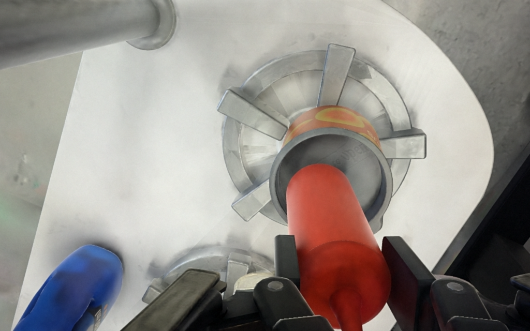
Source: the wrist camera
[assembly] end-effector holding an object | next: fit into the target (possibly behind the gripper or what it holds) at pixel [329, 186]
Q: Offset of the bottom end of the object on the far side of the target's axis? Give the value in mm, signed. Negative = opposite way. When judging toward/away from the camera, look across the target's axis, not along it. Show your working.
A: Leading end at (318, 193), target at (329, 186)
Gap along the axis ≈ 6.3 mm
Pushed straight in, it lands at (318, 188)
Its miss has a component of 2.0 px away from the camera
Scale that way ≈ 1.71 px/mm
Offset = 2.0 / 1.71 = 1.2 mm
=> 1.2
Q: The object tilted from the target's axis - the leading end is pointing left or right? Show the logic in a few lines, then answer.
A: Leading end at (318, 193)
50 mm back along its center line: (329, 238)
If it were straight, that would be at (317, 241)
The difference has a component of 12.4 px right
At about 2.39 px/mm, that's 12.4 / 2.39 = 5.2 mm
Its tail end leans asin(5.2 / 50) = 6° that way, so its leading end points left
=> Left
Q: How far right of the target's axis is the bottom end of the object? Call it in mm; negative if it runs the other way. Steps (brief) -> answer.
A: Leading end at (318, 193), target at (329, 186)
Gap along the axis ≈ 6.3 mm
Pushed straight in, it lands at (318, 188)
Its miss has a component of 11.1 px left
Scale that way ≈ 1.87 px/mm
Offset = 11.1 / 1.87 = 5.9 mm
=> -5.9
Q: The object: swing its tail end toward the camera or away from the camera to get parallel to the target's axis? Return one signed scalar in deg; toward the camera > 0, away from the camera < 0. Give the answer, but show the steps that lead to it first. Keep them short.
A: Leading end at (318, 193)
50 mm back along its center line: (329, 238)
If it were straight, that would be at (317, 241)
The difference has a component of 2.0 px toward the camera
At about 2.09 px/mm, that's 2.0 / 2.09 = 1.0 mm
Its tail end leans asin(1.0 / 50) = 1° that way, so its leading end points away from the camera
=> -1
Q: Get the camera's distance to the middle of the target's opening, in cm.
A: 24.3 cm
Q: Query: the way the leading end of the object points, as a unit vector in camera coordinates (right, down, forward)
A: [0.02, -0.32, 0.95]
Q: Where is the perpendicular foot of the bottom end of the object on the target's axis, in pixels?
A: (330, 191)
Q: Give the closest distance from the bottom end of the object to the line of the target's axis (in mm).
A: 6.1 mm
